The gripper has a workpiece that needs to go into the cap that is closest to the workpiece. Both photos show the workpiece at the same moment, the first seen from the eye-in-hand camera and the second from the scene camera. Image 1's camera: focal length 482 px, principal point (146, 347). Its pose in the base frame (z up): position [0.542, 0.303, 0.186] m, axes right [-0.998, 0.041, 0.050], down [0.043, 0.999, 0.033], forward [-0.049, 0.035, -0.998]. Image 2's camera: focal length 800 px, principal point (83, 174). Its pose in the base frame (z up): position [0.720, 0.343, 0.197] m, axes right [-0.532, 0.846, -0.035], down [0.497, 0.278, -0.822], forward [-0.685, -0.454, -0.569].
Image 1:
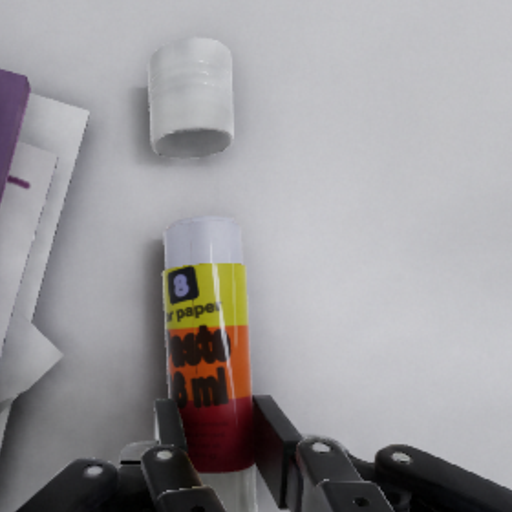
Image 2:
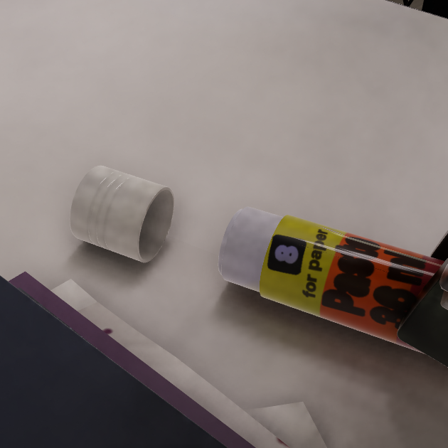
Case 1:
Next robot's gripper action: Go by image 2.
Shift the workpiece 3.1 mm toward the bottom of the picture. Then slide it straight in.
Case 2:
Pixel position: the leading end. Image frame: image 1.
(201, 223)
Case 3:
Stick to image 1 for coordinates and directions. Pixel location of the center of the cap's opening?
(192, 144)
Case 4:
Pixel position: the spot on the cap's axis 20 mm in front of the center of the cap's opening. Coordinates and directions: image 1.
(194, 201)
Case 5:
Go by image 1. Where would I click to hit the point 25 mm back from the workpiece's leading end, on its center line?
(205, 295)
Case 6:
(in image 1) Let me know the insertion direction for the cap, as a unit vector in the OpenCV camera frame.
[-0.04, -1.00, -0.03]
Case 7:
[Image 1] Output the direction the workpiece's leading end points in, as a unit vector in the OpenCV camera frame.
[-0.05, -1.00, -0.02]
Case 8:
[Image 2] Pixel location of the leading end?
(231, 241)
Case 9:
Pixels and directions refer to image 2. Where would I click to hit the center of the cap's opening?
(156, 225)
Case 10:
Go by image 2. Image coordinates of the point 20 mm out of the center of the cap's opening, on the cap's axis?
(206, 242)
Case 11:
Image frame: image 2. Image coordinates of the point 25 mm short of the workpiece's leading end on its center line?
(301, 264)
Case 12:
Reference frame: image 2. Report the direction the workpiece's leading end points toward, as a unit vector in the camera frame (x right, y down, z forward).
[-0.85, -0.26, 0.45]
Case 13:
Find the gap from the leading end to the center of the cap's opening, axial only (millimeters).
28.3 mm
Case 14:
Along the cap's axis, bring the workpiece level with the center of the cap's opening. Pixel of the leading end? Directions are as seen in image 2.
(159, 217)
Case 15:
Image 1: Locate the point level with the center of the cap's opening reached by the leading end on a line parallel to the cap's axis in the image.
(198, 141)
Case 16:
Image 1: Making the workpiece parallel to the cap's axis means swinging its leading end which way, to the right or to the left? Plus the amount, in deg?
right, 1°
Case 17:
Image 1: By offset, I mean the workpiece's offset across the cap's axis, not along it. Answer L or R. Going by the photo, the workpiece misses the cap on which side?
R
